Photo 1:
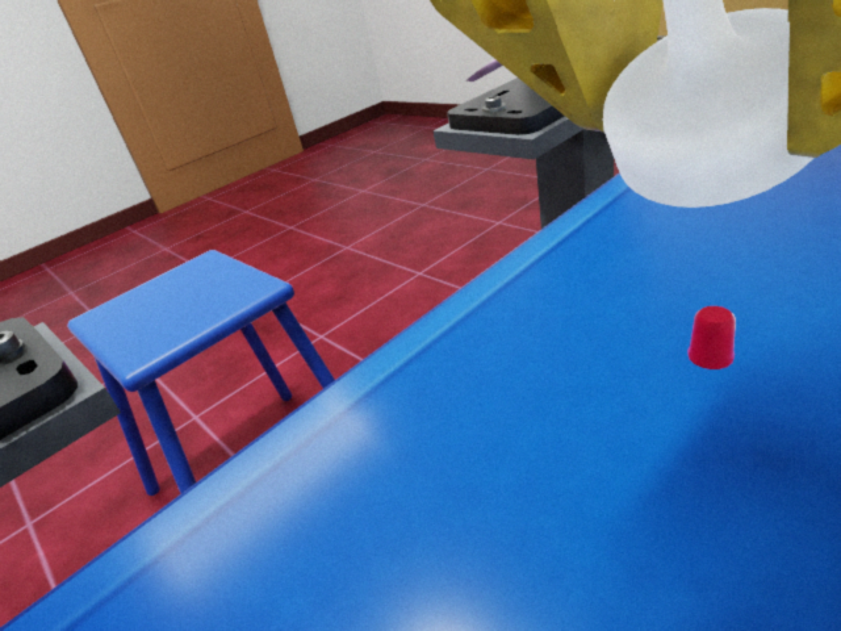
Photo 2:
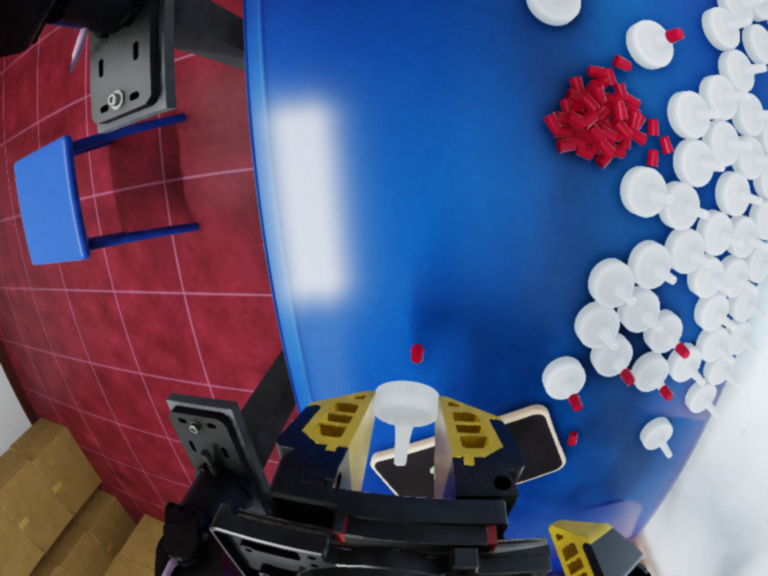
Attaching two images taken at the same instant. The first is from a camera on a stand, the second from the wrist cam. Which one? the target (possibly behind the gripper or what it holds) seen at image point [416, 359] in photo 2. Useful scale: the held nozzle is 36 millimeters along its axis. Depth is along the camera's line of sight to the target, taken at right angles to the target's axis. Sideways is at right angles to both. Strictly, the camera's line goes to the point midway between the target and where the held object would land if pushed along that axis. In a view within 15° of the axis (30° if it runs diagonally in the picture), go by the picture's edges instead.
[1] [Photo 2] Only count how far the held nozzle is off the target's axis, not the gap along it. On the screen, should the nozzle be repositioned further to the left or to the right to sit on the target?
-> It should be repositioned further to the right.
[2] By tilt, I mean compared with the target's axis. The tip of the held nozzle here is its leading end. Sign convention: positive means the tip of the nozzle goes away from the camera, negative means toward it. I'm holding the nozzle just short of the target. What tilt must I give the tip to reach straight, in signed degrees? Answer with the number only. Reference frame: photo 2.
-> 26
